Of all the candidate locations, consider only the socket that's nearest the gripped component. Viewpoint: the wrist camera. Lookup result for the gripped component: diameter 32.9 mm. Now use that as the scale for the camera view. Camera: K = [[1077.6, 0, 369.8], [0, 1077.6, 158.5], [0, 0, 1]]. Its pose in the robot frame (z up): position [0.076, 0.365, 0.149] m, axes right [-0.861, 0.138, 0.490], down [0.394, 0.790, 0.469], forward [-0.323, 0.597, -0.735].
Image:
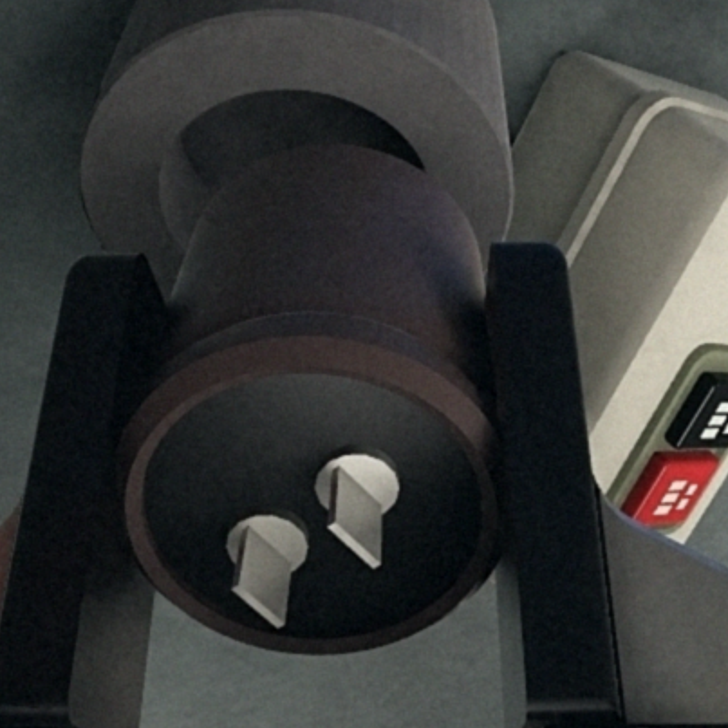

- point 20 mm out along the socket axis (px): [279, 318]
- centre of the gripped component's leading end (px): [335, 272]
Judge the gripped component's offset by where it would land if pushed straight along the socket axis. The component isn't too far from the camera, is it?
No, it isn't.
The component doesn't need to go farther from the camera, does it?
Yes, it does.
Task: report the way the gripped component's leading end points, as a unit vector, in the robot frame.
[-0.47, 0.22, -0.85]
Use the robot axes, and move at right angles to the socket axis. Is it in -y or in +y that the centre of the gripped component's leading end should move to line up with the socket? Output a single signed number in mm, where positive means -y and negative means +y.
-2
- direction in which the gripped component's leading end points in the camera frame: [0.02, -0.41, 0.91]
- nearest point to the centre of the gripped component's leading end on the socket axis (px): [283, 288]
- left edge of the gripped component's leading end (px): [189, 255]
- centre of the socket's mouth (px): [295, 203]
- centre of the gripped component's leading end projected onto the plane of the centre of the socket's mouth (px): [342, 187]
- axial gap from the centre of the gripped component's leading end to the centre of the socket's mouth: 15 mm
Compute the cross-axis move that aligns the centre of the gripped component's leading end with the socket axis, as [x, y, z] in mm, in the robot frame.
[5.4, 1.9, -3.3]
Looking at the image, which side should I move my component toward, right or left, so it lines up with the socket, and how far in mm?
Left, 6 mm
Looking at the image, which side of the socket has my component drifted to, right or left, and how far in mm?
Right, 6 mm
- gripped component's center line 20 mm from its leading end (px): [324, 377]
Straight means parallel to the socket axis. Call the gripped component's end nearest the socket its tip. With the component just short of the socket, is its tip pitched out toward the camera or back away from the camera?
Back away from the camera
